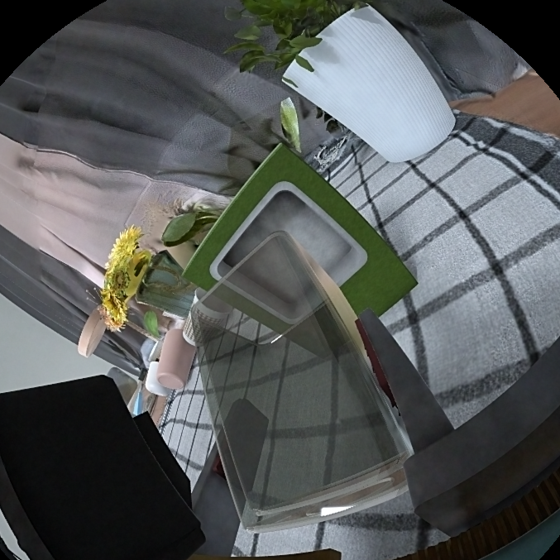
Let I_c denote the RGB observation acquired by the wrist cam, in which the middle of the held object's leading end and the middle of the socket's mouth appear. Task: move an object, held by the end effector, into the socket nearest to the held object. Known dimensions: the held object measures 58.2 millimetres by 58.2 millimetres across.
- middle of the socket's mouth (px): (289, 263)
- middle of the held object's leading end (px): (270, 300)
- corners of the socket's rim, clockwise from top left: (283, 184), (364, 257), (293, 322), (212, 271)
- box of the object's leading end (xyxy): [184, 223, 342, 348]
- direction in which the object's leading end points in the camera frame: [-0.30, -0.73, 0.61]
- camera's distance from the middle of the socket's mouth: 13.2 cm
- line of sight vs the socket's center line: 27.8°
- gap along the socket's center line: 19.7 mm
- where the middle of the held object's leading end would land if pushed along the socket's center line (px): (269, 279)
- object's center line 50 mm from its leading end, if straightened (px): (273, 387)
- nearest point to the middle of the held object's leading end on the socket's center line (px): (293, 282)
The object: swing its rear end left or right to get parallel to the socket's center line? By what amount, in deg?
left, 14.3°
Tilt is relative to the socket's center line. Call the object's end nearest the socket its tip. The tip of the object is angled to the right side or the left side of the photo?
It is angled to the left side.
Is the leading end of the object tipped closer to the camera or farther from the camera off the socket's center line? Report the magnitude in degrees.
closer, 11.4°
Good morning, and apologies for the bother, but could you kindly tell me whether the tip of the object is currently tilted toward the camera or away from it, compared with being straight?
Toward
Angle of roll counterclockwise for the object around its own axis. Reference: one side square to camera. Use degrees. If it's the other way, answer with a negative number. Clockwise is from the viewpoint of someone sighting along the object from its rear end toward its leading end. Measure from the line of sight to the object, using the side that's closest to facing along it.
+23.9
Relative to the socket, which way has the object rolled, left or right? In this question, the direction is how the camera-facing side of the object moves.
right
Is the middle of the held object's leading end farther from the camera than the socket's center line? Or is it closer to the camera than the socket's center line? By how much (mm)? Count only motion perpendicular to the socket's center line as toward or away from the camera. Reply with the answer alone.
farther, 8.9 mm
